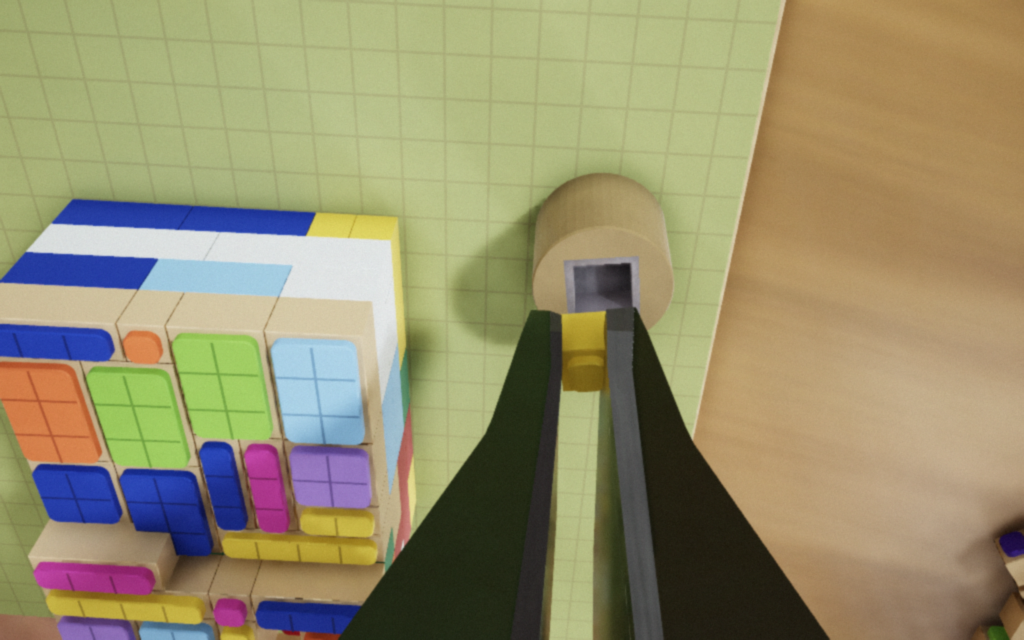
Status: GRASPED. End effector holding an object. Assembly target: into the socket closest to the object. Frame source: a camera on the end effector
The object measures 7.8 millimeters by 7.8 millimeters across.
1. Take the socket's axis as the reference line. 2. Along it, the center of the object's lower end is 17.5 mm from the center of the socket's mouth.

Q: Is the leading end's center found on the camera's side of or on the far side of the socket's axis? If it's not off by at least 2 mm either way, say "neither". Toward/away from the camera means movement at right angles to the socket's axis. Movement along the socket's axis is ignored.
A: camera's side
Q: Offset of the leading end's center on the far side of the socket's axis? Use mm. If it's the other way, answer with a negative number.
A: -3.7
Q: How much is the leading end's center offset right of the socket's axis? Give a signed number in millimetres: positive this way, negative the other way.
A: -3.0
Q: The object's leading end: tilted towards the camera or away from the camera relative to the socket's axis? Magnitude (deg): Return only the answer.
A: away, 1°
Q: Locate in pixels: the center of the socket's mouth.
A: (602, 289)
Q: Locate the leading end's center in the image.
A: (586, 332)
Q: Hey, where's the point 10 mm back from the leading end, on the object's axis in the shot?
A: (586, 372)
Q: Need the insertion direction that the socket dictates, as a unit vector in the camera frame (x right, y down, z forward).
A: [0.05, -0.59, 0.81]
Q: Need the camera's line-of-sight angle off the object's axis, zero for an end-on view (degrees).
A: 36°
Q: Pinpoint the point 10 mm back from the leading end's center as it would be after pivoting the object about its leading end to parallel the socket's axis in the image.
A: (586, 372)
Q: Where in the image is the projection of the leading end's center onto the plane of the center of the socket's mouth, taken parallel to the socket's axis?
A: (584, 272)
